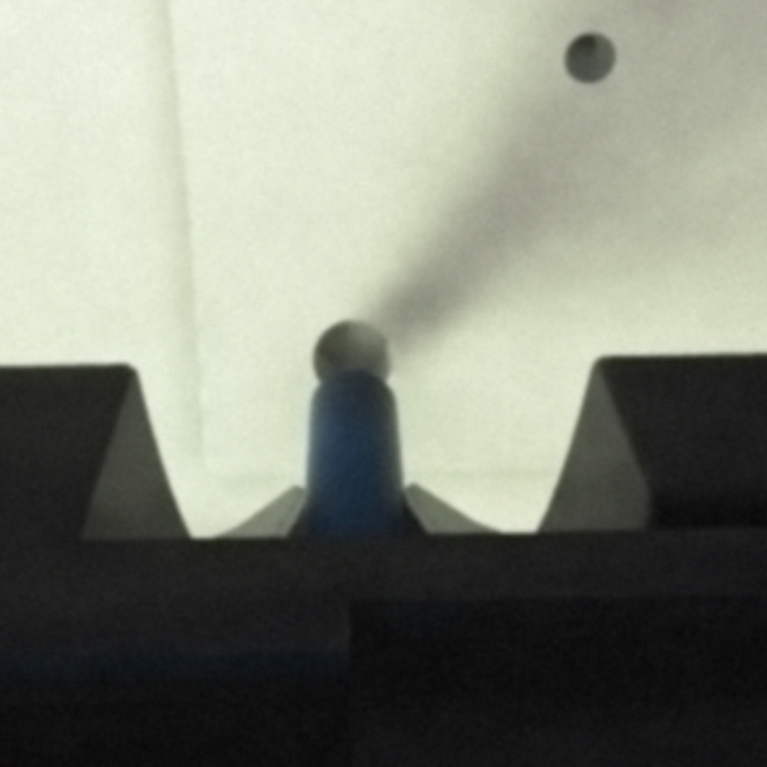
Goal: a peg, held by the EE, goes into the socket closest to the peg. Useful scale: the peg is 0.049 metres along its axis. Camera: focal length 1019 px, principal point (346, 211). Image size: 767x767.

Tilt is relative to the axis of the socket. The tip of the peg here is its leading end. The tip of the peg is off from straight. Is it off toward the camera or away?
toward
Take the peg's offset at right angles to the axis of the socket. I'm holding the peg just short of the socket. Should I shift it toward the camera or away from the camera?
I should shift it toward the camera.
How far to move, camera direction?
1.9 mm toward the camera.
